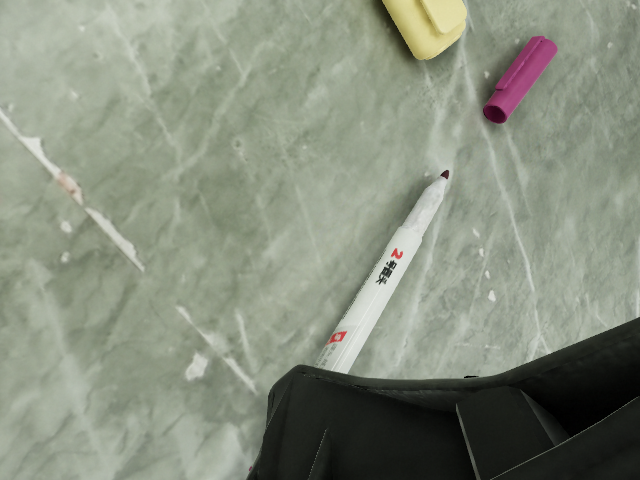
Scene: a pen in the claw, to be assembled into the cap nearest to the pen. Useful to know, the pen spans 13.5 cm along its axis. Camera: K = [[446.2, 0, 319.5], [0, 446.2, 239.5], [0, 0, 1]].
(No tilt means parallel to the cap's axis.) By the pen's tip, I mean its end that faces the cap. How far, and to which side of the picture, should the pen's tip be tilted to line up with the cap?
5° to the right
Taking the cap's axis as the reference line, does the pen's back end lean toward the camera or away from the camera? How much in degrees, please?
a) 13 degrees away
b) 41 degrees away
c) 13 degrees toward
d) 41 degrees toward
c
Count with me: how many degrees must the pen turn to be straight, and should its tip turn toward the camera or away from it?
13 degrees, toward the camera.
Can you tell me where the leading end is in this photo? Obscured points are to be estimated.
(447, 170)
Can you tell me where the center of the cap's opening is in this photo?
(494, 114)
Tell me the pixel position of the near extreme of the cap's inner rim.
(499, 108)
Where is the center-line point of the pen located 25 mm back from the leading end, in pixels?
(421, 215)
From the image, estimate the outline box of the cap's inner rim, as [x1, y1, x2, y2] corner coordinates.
[484, 105, 505, 122]
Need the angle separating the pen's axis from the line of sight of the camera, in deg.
50 degrees
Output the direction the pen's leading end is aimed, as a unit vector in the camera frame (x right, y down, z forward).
[0.52, -0.75, 0.41]
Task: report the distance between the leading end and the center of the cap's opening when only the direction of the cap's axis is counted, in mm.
32.8 mm
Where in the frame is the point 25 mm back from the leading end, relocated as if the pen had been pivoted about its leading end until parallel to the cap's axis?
(412, 217)
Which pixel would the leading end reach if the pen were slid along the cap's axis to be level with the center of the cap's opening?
(491, 112)
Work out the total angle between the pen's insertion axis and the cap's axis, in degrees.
13 degrees
